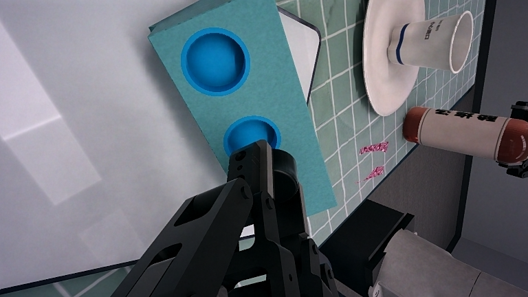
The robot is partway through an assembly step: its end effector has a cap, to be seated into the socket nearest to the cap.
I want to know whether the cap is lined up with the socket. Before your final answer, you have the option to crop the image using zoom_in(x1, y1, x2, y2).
zoom_in(210, 100, 320, 210)
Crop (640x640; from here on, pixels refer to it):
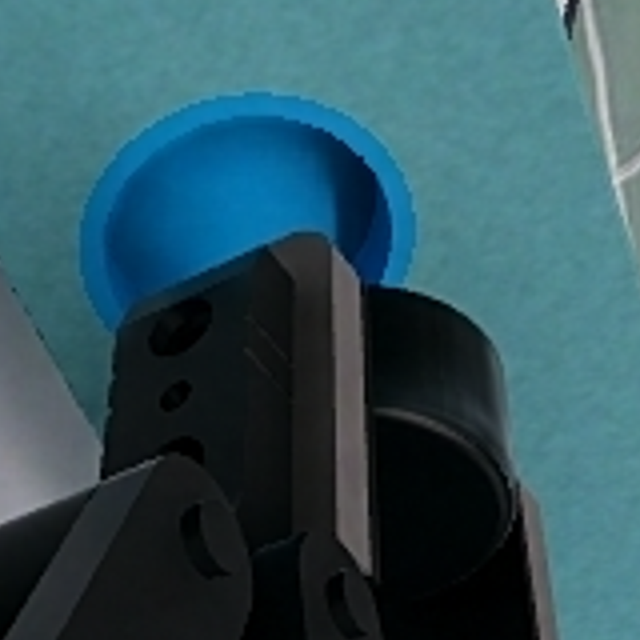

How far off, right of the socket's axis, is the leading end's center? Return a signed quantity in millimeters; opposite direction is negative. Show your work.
Leading end at (353, 391), socket at (249, 246)
Gap along the axis ≈ 30.8 mm
Pushed straight in, it lands at (307, 237)
Its miss has a component of 59.2 px right
Scale that way ≈ 8.63 px/mm
Offset = 59.2 / 8.63 = 6.9 mm
Answer: 6.9

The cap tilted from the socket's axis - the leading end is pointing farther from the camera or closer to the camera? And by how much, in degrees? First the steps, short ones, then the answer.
Leading end at (353, 391)
10 mm back along its center line: (357, 467)
If it were straight, that would be at (371, 452)
The difference has a component of 13.4 px farther from the camera
At about 8.04 px/mm, that's 13.4 / 8.04 = 1.7 mm
Its rear end leans asin(1.7 / 10) = 10° that way, so its leading end points closer to the camera
Answer: closer, 10 degrees

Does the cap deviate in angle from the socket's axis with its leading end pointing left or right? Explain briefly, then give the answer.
Leading end at (353, 391)
10 mm back along its center line: (357, 467)
If it were straight, that would be at (371, 452)
The difference has a component of 17.4 px left
At about 10.37 px/mm, that's 17.4 / 10.37 = 1.7 mm
Its rear end leans asin(1.7 / 10) = 10° that way, so its leading end points right
Answer: right
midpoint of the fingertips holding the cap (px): (346, 446)
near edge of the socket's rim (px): (214, 121)
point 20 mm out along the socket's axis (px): (272, 343)
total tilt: 14 degrees
